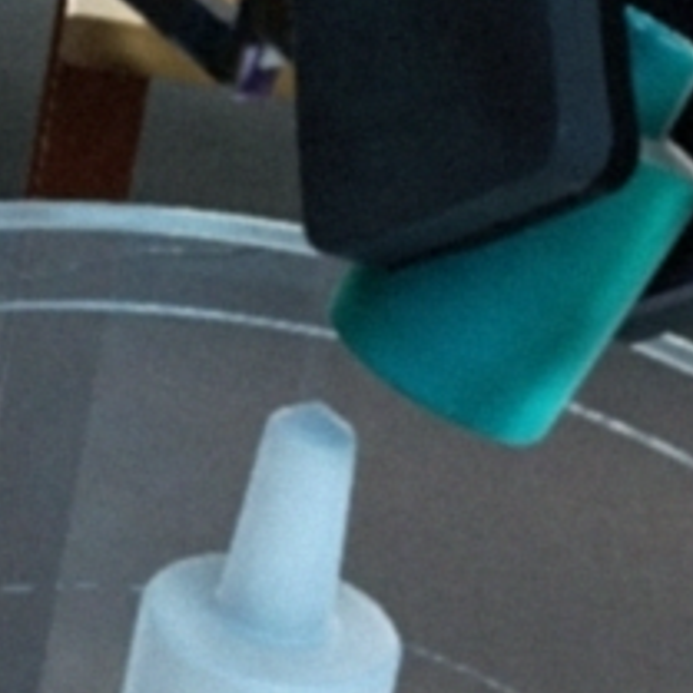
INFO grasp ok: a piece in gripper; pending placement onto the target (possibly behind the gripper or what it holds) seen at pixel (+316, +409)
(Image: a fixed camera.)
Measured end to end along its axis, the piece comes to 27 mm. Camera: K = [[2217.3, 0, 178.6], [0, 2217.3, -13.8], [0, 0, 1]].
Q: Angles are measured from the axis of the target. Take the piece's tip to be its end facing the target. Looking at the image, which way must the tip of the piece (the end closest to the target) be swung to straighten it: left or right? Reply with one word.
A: right

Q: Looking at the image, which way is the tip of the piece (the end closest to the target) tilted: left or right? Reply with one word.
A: left

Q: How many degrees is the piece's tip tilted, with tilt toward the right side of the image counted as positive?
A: -18.0°

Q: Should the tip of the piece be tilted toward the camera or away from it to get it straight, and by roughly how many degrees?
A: Away from the camera, 4.6°

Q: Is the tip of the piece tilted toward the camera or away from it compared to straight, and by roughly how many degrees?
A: Toward the camera, 4.6°

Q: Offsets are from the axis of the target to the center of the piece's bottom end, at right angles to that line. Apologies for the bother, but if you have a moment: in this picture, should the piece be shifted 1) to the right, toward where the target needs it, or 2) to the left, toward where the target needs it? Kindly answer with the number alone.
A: 2

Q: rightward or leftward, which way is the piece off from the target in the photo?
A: rightward

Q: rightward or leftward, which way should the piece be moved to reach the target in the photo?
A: leftward
